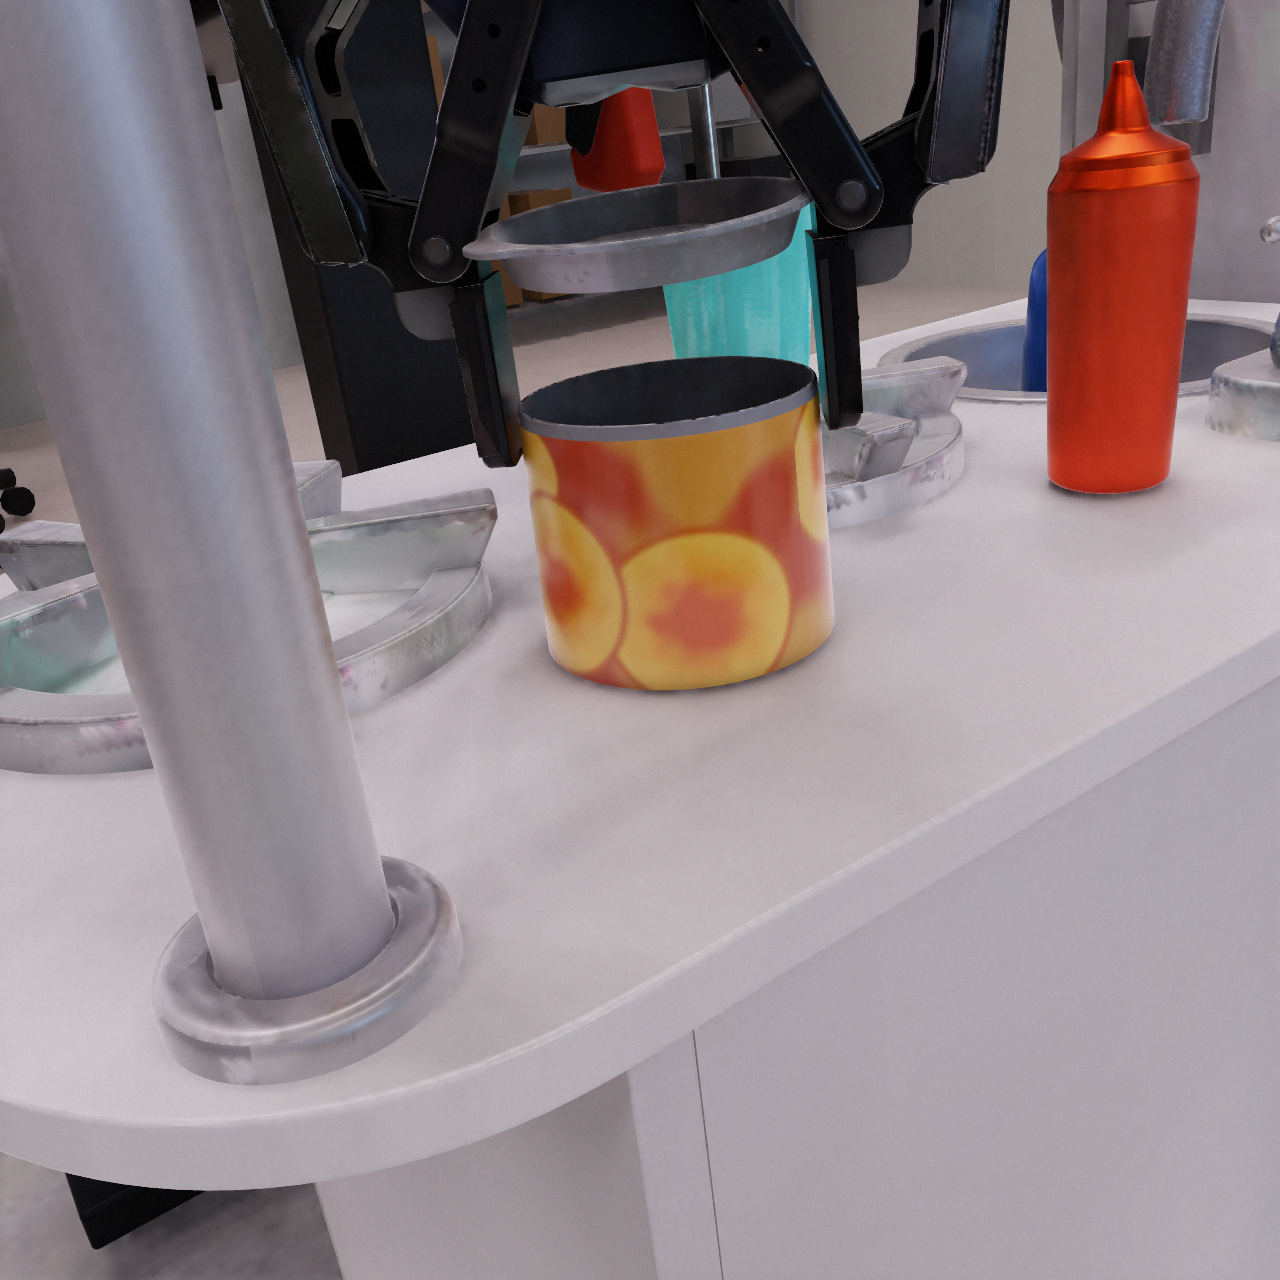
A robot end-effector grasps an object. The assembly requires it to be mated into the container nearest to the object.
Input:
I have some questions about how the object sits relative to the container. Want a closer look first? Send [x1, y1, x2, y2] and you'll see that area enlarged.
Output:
[430, 70, 910, 550]
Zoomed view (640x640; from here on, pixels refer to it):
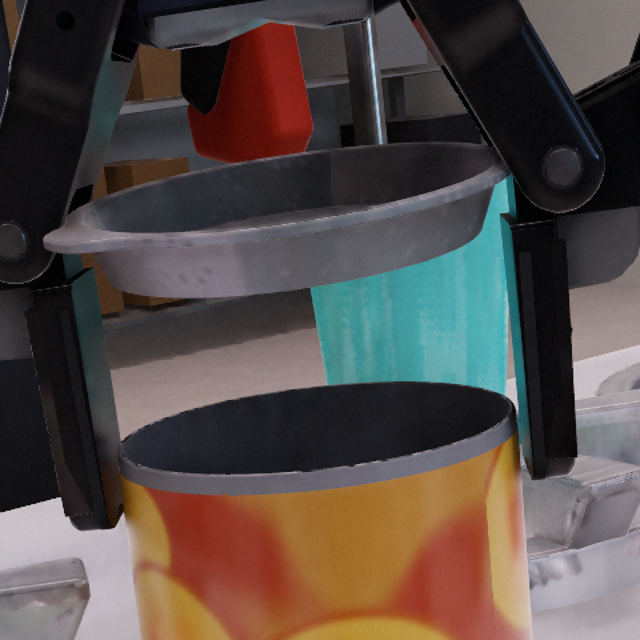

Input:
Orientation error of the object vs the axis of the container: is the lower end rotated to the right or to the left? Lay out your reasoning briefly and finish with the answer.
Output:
Lower end at [294, 250]
10 mm back along its center line: [285, 180]
If it were straight, that would be at [287, 179]
The difference has a component of 1.8 px to the left
At about 6.84 px/mm, that's 1.8 / 6.84 = 0.3 mm
Its rear end leans asin(0.3 / 10) = 2° that way, so its lower end points to the right
So: Right

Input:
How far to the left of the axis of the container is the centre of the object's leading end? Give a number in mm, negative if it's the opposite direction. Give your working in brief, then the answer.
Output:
Lower end at [294, 250], container at [314, 424]
Gap along the axis ≈ 26.3 mm
Pushed straight in, it lands at [312, 426]
Its miss has a component of 2.4 px to the left
Scale that way ≈ 6.41 px/mm
Offset = 2.4 / 6.41 = 0.4 mm
So: 0.4

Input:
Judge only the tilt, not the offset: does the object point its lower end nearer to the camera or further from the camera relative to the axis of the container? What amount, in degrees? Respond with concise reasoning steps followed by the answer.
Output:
If it were straight, the object would be seen about 84° from end-on
It's seen about 80° from end-on
Its rear end leans 84 - 80 = 4° nearer to the camera, so its lower end points further from the camera
So: Further, 4°

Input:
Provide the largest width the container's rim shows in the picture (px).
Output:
389 px

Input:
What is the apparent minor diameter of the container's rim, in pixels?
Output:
81 px

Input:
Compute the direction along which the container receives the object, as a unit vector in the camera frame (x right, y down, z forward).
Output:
[0.11, 0.91, 0.40]

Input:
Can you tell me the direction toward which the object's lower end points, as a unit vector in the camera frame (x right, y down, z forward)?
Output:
[0.14, 0.87, 0.47]
